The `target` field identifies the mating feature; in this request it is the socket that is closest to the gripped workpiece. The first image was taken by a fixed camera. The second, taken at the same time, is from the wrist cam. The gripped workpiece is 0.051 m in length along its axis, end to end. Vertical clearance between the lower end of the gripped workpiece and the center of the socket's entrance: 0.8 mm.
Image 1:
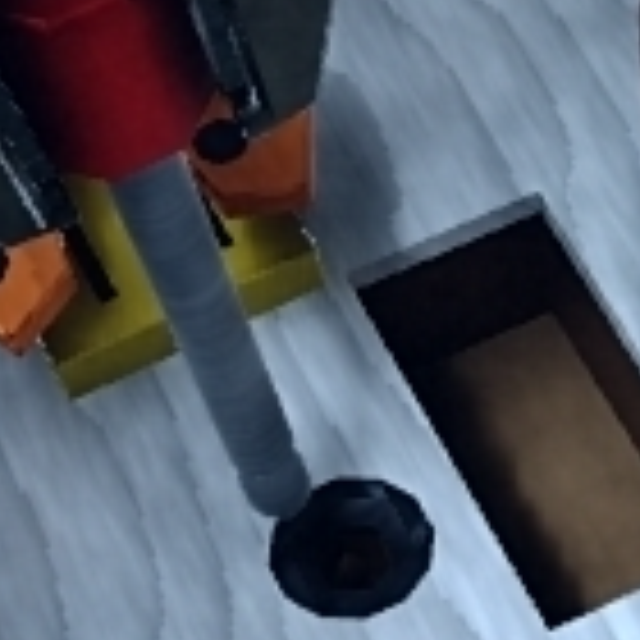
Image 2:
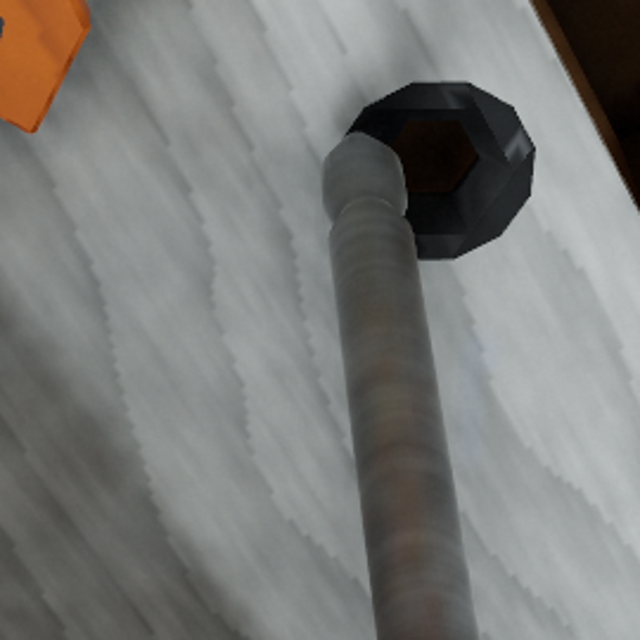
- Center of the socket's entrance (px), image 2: (434, 172)
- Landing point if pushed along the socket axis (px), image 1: (289, 516)

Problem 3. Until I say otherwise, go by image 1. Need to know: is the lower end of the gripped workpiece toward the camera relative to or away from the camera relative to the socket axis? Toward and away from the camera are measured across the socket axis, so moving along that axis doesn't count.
Away

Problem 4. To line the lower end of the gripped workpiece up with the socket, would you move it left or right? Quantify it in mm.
Right, 3.1 mm

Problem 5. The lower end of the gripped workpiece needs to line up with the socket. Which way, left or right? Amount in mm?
Right, 3.1 mm
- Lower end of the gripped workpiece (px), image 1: (287, 509)

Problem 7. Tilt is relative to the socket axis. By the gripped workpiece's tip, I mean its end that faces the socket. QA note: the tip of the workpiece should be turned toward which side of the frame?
Left

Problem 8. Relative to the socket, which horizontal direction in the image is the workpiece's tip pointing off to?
Right
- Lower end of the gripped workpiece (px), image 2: (356, 144)
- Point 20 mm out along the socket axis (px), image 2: (494, 403)
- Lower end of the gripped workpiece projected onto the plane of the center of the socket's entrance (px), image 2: (354, 135)

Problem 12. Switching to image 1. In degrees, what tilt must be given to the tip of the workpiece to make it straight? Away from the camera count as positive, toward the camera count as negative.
-4°

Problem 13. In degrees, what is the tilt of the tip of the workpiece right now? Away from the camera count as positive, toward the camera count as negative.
+4°
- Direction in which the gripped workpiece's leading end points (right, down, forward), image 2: [-0.10, -0.70, 0.71]
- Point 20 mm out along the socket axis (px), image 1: (298, 352)
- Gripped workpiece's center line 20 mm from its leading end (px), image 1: (213, 334)
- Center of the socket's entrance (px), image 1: (351, 547)
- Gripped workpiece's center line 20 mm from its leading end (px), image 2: (394, 406)

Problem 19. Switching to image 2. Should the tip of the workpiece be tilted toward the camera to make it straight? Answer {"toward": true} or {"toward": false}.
{"toward": false}

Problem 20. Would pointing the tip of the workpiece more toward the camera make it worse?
Yes
